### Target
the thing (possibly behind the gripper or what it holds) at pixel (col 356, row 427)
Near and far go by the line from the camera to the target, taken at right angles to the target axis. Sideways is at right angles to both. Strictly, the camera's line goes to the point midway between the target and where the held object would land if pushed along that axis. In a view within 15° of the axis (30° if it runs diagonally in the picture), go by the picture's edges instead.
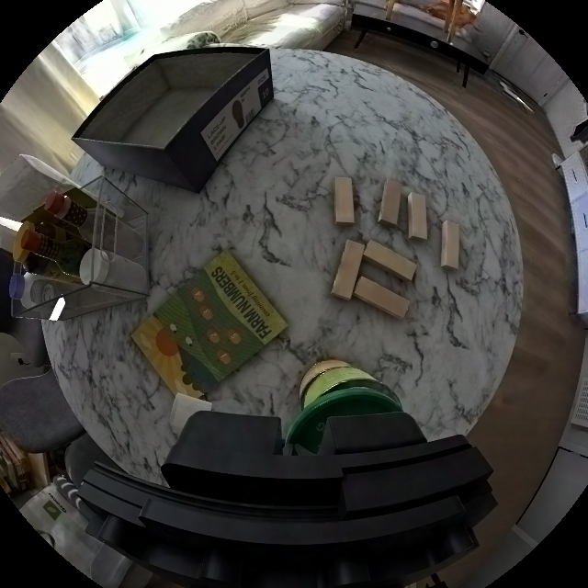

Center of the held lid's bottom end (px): (349,445)
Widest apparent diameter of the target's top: 103 px
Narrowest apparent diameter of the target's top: 86 px
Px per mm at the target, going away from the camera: 1.0
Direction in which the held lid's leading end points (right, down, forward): [0.00, 0.09, 1.00]
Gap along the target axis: 32 mm
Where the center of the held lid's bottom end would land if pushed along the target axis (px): (341,427)
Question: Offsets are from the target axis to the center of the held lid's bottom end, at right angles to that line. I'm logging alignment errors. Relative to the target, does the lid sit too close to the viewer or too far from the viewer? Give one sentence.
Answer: It sits too close to the viewer.
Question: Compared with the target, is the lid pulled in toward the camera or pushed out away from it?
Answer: Pulled in
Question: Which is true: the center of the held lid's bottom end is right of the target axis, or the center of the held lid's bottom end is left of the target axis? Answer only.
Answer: Left
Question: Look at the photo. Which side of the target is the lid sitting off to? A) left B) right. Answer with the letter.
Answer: A
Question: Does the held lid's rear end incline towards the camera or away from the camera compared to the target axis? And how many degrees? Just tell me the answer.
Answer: Away, 3 deg
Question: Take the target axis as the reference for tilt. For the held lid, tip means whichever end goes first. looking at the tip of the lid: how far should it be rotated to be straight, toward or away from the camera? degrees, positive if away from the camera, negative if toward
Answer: +3°
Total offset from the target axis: 12 mm
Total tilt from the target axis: 3 deg
